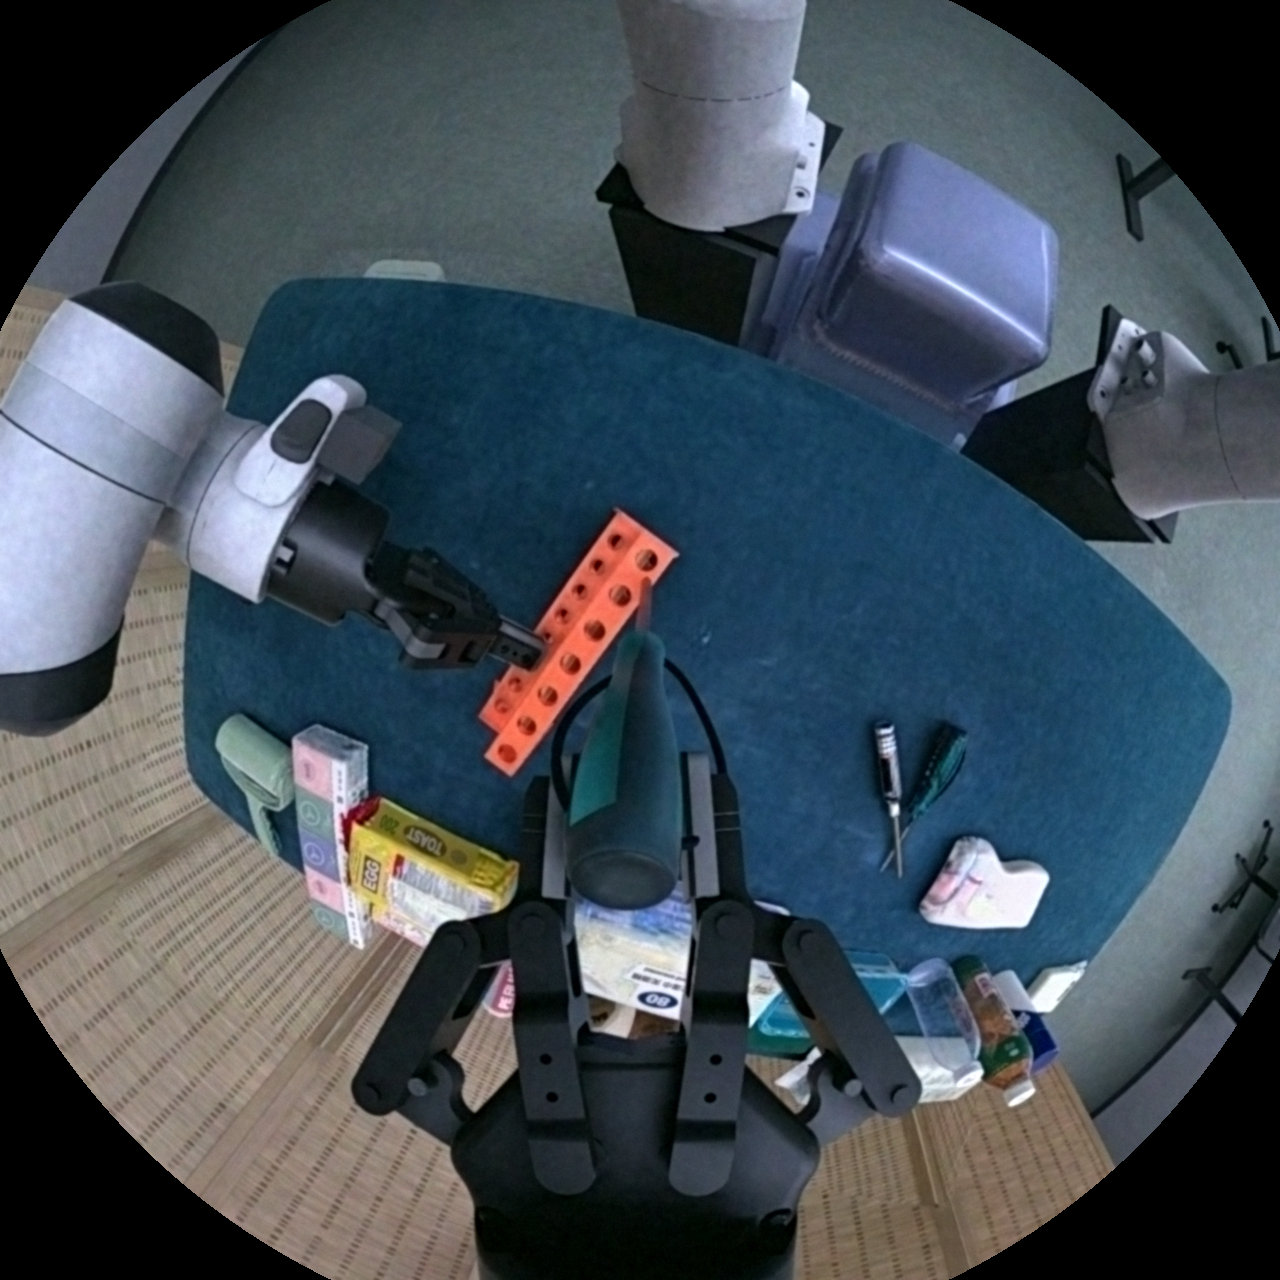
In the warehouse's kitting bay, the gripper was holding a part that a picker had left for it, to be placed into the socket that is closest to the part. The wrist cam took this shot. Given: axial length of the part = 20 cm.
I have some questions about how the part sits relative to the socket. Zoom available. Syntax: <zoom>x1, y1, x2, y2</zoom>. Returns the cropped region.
<zoom>610, 510, 710, 610</zoom>
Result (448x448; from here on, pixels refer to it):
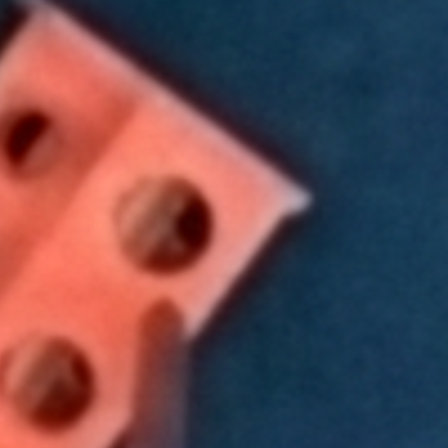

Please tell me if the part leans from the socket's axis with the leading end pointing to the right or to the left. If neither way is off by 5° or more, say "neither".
neither

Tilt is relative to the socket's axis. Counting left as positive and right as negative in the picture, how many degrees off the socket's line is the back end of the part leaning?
-4°

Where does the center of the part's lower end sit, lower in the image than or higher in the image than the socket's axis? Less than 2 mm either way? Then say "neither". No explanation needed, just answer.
Lower

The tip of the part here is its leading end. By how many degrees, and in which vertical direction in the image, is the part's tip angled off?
14° up

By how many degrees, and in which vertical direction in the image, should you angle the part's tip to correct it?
14° down

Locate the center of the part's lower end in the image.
(165,304)

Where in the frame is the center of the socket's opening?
(162,225)

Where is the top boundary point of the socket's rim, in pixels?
(162,175)

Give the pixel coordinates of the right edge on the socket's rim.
(212,225)

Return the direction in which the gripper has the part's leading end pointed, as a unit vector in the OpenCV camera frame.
[0.04, -0.41, 0.91]

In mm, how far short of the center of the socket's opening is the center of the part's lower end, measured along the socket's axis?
Unclear from nearly end-on: roughly 0 to 27 mm. A side view would settle it.

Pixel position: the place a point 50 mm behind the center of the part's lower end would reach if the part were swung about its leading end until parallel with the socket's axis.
(120,330)

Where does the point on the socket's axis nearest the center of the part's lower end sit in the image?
(159,225)

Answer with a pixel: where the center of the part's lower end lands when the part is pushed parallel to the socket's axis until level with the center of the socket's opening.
(167,303)
